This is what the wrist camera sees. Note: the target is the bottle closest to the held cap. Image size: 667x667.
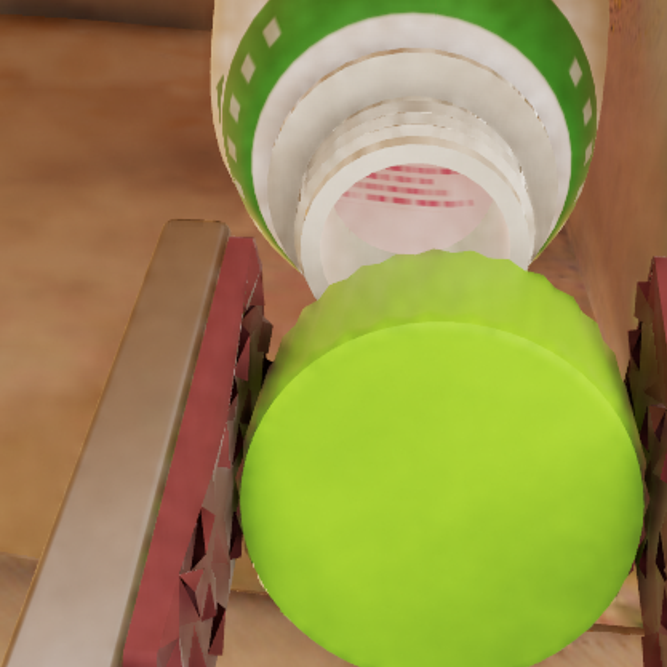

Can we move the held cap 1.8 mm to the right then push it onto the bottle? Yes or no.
No. That move goes the wrong way. Tilt the held cap's back end 2.5° to the right and 12.3° further from the camera, pivoting on its leading end. Move the held cap 1.8 mm to the left. Then push it straight on.

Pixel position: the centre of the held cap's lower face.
[443, 426]

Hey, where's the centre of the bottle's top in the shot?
[415, 251]

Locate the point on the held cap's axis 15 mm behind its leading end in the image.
[441, 506]

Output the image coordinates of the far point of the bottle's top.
[421, 350]

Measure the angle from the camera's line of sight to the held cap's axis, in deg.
23.3°

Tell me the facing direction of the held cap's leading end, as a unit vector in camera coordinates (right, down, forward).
[0.04, -0.35, 0.94]

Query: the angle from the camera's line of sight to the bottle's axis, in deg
27.3°

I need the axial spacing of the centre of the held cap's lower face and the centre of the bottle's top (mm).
32.5 mm

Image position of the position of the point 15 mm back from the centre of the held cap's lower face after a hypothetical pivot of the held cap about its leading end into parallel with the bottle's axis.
[451, 542]

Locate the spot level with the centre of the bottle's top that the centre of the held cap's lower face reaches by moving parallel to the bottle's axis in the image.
[432, 252]
